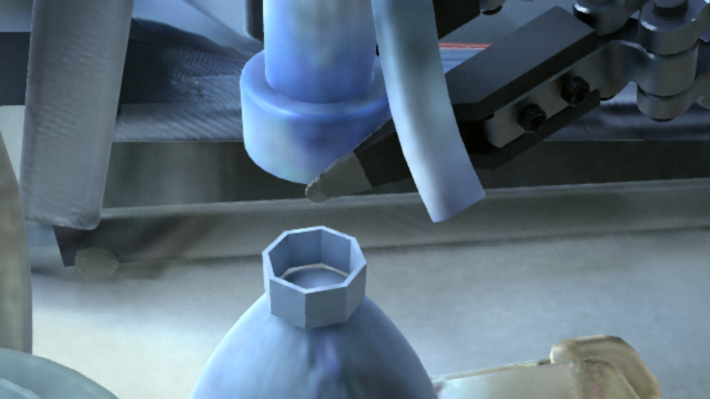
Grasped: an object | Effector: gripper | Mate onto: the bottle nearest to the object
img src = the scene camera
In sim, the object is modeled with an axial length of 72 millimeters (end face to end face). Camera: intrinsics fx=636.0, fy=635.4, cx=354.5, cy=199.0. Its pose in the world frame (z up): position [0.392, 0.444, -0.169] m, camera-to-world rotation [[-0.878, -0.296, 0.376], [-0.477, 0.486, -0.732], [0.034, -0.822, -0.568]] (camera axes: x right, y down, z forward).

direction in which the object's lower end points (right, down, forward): [-0.06, 0.75, 0.66]

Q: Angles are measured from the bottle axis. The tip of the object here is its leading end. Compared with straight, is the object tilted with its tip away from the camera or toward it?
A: It's tilted with its tip away from the camera.

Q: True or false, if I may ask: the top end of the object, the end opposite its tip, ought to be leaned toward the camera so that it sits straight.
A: False

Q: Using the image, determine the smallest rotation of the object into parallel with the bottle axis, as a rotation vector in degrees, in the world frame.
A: [5, 5, 0]
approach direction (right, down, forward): [-0.03, 0.82, 0.57]
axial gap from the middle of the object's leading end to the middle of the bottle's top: 3.66 cm

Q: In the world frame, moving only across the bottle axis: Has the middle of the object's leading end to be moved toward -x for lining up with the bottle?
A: no

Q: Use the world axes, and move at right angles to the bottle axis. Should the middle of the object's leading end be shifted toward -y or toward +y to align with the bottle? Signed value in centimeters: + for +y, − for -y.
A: -0.17
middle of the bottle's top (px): [314, 257]
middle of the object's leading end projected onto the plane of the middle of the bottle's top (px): [317, 263]

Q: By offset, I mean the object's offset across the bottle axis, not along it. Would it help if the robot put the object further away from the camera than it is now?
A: Yes
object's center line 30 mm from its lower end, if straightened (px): [317, 2]
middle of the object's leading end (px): [317, 137]

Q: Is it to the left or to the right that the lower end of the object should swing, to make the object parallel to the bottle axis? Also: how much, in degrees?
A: right, 1°

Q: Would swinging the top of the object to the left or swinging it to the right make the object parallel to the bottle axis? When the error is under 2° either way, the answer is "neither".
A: neither

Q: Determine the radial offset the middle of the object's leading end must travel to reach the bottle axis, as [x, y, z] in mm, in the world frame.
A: [2.1, -1.7, 0.0]
